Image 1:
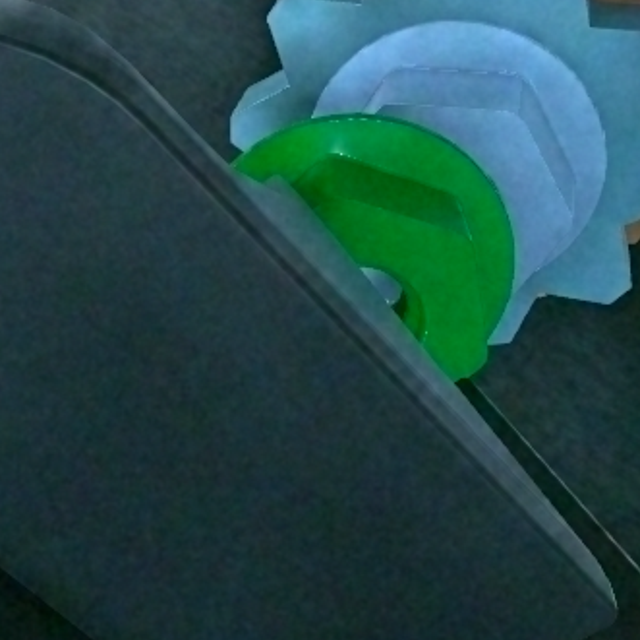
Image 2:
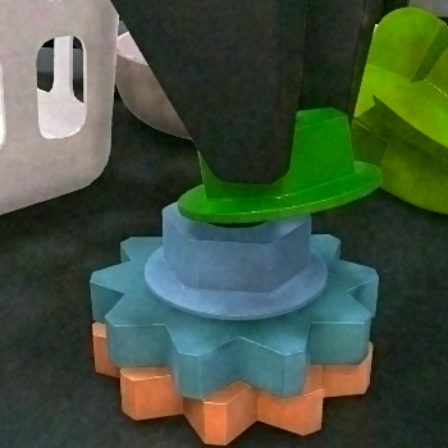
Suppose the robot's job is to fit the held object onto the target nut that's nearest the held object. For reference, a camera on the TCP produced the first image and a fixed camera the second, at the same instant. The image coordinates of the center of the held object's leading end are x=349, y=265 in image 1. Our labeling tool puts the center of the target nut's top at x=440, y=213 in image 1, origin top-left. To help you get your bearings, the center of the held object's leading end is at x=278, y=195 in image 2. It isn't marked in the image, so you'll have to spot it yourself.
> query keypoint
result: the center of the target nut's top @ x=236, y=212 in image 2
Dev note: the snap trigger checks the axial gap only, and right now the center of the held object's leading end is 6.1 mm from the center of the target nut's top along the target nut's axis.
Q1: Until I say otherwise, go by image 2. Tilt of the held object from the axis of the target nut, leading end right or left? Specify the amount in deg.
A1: right, 10°
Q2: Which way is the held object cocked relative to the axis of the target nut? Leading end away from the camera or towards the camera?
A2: towards
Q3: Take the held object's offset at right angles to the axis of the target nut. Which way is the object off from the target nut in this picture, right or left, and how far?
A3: Right, 7 mm
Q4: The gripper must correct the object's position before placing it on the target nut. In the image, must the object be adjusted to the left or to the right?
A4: To the left
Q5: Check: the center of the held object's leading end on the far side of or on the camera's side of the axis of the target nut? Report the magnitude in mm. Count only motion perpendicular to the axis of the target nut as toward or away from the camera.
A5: camera's side, 6 mm
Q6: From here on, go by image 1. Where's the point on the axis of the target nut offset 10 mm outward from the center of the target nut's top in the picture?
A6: x=431, y=262
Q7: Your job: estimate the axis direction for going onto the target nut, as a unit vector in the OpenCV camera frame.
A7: [0.23, -0.54, 0.81]
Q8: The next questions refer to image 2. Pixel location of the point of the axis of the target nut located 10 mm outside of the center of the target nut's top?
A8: x=236, y=160
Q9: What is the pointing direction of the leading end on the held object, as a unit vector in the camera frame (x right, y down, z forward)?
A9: [0.18, 0.96, 0.23]
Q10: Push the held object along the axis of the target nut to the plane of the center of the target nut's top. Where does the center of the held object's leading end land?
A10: x=277, y=228
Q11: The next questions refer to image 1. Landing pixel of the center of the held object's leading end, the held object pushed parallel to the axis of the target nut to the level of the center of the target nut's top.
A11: x=358, y=236
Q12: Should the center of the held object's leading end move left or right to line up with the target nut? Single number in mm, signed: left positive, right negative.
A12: -8
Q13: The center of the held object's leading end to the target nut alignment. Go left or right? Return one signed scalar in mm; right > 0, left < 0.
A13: 8
